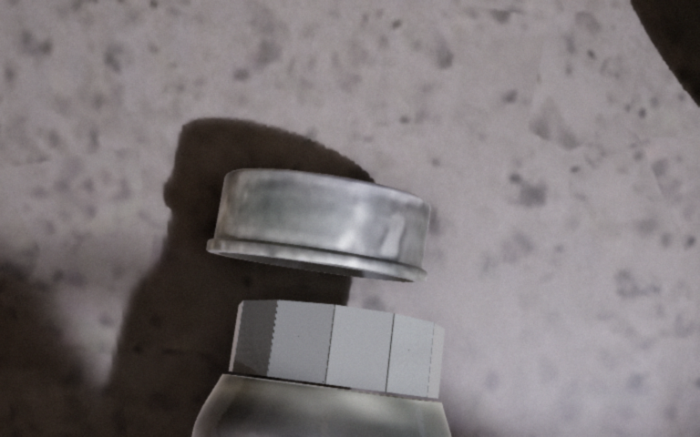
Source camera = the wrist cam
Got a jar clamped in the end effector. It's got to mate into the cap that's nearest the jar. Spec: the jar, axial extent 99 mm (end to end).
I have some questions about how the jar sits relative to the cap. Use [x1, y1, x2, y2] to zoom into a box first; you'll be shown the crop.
[110, 7, 540, 437]
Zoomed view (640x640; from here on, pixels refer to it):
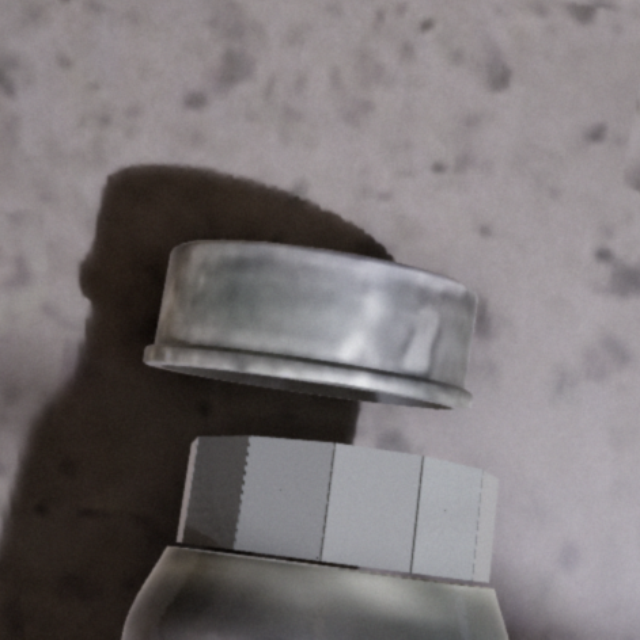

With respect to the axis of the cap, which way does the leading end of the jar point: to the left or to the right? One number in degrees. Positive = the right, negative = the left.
-1

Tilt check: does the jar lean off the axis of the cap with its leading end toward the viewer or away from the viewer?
away

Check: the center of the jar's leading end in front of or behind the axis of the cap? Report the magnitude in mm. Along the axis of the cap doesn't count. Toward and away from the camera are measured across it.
Hard to tell from this view: probably between 19.0 mm in front and 7.0 mm in front. A closer look or another angle would help.

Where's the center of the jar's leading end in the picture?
(343, 461)

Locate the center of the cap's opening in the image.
(307, 385)

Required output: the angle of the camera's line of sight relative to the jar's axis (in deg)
84°

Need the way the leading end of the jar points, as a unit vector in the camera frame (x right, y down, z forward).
[0.12, -0.97, 0.22]

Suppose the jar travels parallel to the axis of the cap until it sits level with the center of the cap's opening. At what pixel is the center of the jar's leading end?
(354, 386)

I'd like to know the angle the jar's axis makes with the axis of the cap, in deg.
6°
